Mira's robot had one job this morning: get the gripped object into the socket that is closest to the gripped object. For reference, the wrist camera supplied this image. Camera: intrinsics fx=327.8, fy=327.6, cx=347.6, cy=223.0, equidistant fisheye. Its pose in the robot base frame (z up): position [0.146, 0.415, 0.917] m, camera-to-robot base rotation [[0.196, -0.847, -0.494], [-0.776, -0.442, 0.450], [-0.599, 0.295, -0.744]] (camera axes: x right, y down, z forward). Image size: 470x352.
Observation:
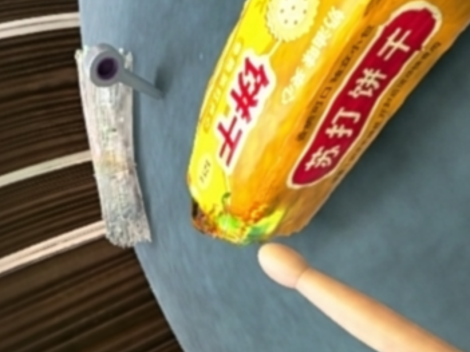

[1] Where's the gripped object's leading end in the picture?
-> (261, 249)
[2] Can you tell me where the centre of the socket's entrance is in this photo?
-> (107, 69)
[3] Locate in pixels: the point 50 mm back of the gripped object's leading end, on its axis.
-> (373, 323)
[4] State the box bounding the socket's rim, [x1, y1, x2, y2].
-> [97, 58, 116, 79]
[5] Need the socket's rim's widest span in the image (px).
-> 22 px
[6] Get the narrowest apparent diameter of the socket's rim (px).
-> 18 px
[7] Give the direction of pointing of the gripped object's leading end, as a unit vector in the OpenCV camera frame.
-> [-0.84, -0.51, 0.18]
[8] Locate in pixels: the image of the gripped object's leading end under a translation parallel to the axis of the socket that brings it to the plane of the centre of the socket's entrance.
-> (106, 75)
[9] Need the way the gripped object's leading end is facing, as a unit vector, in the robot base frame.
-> [0.18, 0.96, 0.22]
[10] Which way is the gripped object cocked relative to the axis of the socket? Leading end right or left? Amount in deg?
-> Left, 11°
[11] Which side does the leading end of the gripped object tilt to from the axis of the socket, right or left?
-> Left
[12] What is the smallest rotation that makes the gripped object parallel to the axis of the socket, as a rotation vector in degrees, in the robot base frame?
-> [-13, 2, 1]
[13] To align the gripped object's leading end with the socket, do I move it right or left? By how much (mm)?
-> Right, 3 mm
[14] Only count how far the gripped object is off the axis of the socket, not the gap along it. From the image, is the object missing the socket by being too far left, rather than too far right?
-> Yes
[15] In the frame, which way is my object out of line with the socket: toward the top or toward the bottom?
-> bottom
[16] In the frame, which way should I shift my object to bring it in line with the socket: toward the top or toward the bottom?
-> top
